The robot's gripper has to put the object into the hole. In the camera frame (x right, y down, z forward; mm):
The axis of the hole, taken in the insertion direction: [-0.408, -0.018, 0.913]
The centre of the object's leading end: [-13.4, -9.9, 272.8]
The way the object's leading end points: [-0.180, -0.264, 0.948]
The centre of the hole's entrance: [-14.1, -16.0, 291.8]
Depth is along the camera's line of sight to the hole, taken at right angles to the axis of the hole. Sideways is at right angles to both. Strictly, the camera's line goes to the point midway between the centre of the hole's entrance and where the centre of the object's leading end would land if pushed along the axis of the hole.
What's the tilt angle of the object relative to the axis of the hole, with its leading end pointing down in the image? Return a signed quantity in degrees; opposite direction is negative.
-13
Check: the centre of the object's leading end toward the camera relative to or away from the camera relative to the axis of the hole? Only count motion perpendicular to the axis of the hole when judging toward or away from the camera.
Toward
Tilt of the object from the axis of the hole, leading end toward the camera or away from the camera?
Away
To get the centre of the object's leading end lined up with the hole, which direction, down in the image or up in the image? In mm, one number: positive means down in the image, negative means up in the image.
-5.2
